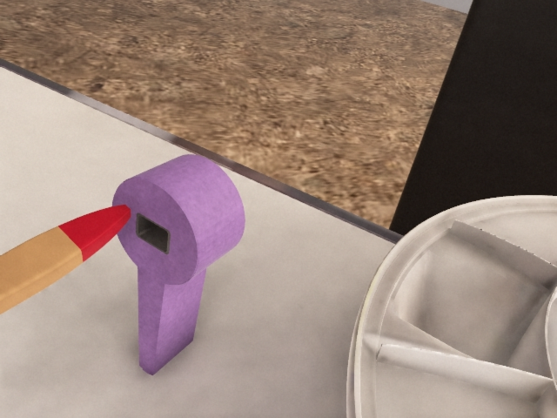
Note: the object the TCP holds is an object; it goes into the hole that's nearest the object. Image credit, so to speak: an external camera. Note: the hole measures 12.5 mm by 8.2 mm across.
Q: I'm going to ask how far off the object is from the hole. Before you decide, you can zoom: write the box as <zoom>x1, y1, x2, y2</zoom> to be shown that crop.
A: <zoom>0, 120, 190, 310</zoom>
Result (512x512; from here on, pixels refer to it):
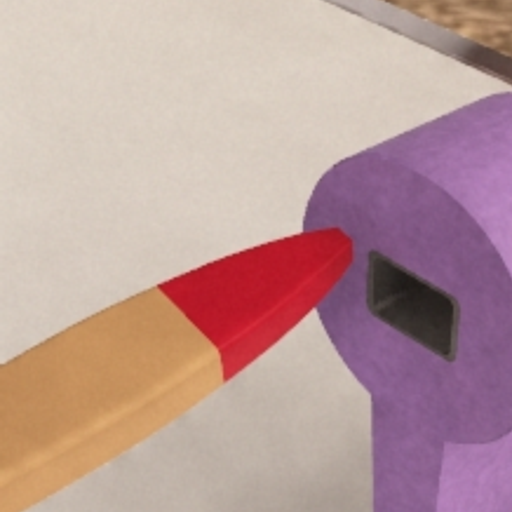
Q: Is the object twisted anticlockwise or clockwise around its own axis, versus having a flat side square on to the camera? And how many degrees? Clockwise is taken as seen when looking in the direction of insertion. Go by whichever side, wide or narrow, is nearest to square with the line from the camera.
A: anticlockwise, 34°
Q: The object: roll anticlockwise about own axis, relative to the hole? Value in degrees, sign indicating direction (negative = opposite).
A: -11
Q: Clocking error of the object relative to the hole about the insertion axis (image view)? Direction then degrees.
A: CW 11 deg
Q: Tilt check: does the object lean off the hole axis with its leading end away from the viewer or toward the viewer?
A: toward
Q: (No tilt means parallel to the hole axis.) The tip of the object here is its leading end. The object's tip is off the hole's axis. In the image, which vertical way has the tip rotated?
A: Up
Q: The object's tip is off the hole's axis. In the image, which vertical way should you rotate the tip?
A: Down
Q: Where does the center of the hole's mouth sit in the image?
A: (412, 306)
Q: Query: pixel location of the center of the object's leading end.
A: (345, 244)
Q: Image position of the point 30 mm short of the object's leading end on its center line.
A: (100, 386)
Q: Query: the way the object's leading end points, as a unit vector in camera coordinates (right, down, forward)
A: [0.65, -0.48, 0.59]
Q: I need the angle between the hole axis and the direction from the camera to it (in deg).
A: 54°
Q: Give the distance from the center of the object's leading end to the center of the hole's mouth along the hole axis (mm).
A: 3 mm
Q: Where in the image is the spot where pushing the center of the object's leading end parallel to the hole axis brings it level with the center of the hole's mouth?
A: (367, 232)
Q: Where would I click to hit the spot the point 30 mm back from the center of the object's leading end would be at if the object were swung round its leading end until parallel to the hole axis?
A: (111, 361)
